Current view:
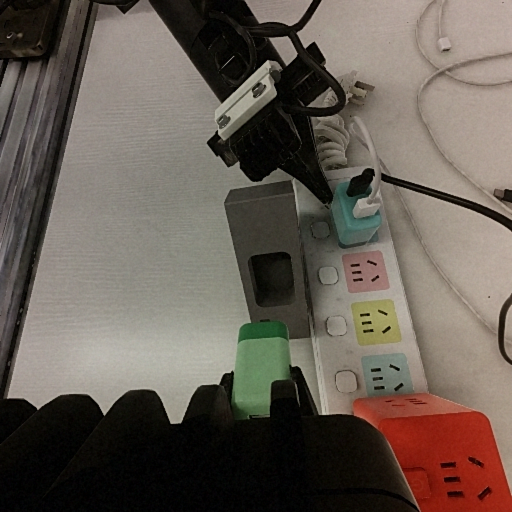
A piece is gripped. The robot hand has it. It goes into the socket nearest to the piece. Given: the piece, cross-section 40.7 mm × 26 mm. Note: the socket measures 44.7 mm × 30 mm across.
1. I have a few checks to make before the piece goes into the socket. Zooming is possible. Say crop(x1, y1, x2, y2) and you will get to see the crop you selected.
crop(120, 170, 360, 410)
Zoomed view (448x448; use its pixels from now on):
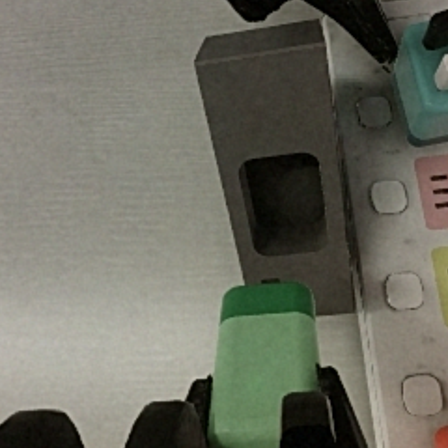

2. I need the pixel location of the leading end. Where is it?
[272, 295]

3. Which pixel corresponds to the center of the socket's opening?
[285, 207]

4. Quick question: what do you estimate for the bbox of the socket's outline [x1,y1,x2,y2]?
[235, 150, 330, 258]

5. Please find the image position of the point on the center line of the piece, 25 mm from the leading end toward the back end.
[273, 356]

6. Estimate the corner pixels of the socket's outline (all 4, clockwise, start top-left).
[235, 161], [318, 150], [330, 250], [255, 258]

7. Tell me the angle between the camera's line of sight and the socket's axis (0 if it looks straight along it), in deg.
32.9

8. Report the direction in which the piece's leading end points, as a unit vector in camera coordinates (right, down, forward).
[0.03, -0.48, 0.88]

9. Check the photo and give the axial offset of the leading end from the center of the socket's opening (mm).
38

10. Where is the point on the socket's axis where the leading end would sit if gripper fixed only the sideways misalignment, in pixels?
[286, 272]

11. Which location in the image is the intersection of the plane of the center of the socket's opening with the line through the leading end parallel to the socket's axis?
[273, 227]

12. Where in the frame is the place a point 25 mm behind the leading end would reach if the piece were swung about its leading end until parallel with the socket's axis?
[271, 356]

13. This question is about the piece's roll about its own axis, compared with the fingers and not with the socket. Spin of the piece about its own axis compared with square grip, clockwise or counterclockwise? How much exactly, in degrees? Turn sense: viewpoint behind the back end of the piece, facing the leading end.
0.3° clockwise

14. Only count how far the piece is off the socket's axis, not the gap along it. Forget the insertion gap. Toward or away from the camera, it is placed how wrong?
Too far away from the camera

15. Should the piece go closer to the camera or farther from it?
Closer

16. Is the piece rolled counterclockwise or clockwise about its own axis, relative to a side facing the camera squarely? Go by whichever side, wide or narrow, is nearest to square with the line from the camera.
counterclockwise

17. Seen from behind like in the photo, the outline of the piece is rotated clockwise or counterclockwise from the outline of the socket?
clockwise

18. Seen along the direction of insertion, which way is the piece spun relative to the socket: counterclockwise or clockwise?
It's spun clockwise.

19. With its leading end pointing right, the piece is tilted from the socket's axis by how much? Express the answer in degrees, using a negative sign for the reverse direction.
-0.8
